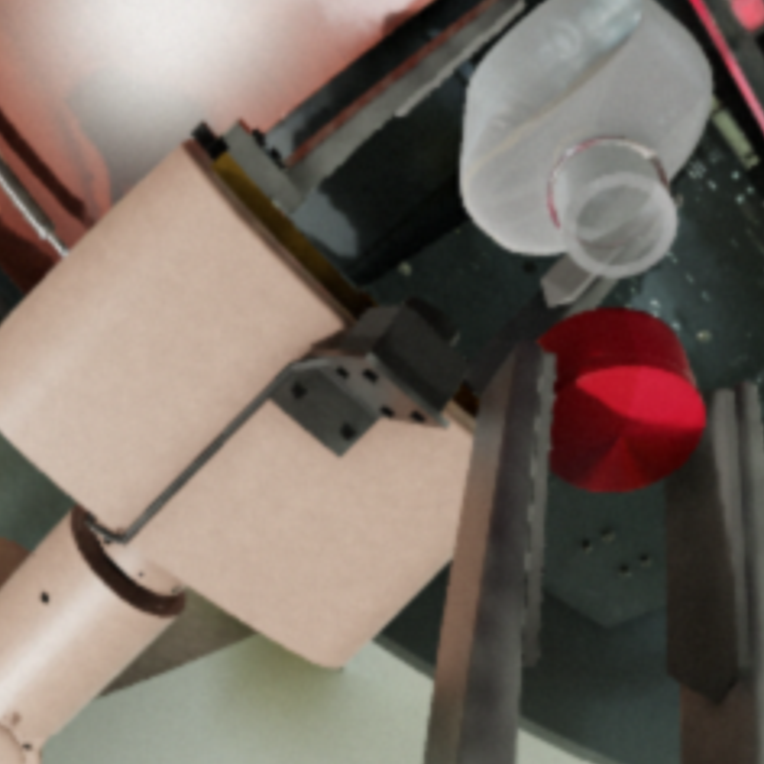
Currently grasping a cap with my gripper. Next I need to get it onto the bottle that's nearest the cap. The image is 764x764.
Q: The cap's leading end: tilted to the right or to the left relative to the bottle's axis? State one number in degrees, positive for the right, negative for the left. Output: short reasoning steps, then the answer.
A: Leading end at (606, 373)
10 mm back along its center line: (614, 406)
If it were straight, that would be at (615, 406)
The difference has a component of 0.5 px to the left
At about 5.63 px/mm, that's 0.5 / 5.63 = 0.1 mm
Its tail end leans asin(0.1 / 10) = 1° that way, so its leading end points to the right
Answer: 1
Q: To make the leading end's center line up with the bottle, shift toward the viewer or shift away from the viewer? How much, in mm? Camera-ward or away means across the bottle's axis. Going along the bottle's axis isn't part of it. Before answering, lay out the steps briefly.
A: Leading end at (606, 373), bottle at (620, 226)
Gap along the axis ≈ 28.9 mm
Pushed straight on, it lands at (586, 295)
Its miss has a component of 56.5 px away from the viewer
Scale that way ≈ 3.98 px/mm
Offset = 56.5 / 3.98 = 14.2 mm
Answer: Toward, 14.2 mm
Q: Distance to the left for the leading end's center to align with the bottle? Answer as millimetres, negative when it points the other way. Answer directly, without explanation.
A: -11.5
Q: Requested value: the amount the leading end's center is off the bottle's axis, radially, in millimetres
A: 18.3 mm
